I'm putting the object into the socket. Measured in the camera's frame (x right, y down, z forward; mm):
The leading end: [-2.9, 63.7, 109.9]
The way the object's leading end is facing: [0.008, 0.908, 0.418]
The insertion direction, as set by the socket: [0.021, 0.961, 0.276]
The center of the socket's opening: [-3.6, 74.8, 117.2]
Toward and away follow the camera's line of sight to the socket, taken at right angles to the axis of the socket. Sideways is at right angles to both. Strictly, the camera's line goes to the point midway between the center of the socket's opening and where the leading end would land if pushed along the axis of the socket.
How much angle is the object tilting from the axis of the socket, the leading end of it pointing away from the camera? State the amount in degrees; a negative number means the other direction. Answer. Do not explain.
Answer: 8.7
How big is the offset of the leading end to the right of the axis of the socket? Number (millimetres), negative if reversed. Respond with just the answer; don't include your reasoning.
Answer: 0.7
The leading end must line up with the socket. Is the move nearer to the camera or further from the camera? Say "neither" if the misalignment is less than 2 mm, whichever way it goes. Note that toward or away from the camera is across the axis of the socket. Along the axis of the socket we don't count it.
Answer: Further
